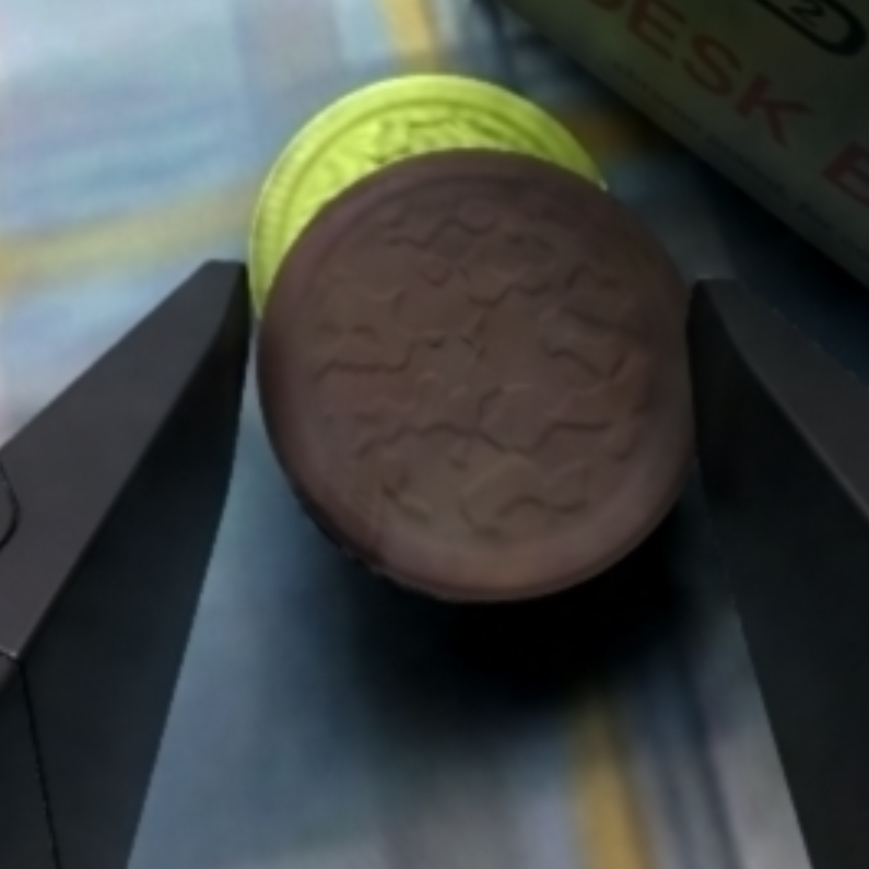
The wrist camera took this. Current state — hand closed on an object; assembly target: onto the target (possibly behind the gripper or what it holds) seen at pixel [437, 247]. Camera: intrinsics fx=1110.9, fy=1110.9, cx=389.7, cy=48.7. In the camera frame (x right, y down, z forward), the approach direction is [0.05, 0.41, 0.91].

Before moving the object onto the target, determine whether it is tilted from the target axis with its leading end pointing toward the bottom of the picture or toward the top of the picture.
Down

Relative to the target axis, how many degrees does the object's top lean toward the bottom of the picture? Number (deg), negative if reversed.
-7

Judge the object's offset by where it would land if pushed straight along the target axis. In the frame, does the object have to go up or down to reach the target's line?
It has to go up in the frame.

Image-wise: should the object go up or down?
Up

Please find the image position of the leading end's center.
(477,366)

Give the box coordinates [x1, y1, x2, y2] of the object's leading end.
[262, 170, 694, 604]

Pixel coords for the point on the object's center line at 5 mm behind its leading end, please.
(480,353)

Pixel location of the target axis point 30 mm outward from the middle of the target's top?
(434,169)

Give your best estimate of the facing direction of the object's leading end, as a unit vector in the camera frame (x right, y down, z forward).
[0.01, 0.51, 0.86]

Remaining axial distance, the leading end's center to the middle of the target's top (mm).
Can't tell exactly when looking along the axis: roughly 6 to 20 mm. A side view would help.

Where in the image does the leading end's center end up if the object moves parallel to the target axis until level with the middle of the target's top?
(474,379)

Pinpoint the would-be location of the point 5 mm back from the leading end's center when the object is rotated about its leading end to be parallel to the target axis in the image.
(478,358)
